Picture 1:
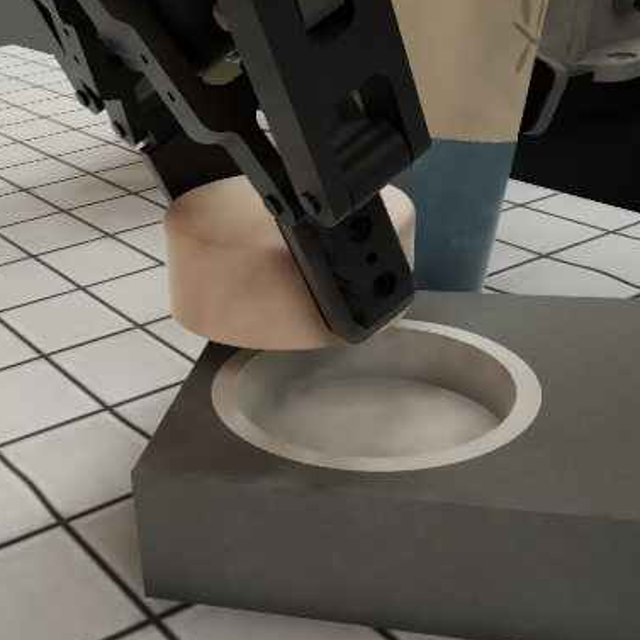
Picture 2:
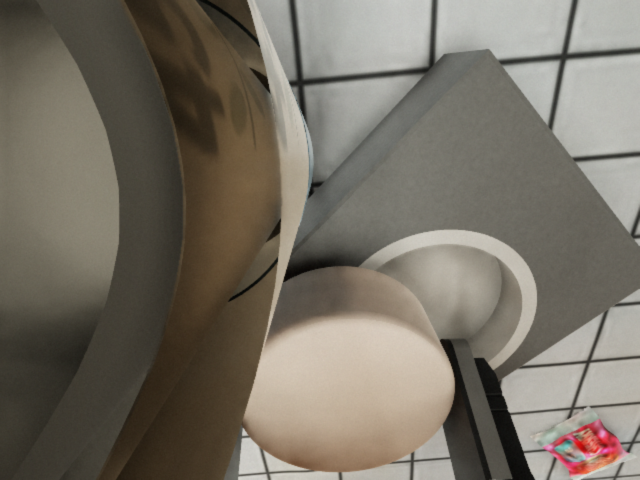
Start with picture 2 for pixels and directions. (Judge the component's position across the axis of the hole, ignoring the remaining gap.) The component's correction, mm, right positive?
35 mm
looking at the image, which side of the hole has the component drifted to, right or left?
left
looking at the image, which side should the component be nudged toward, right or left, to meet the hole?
right
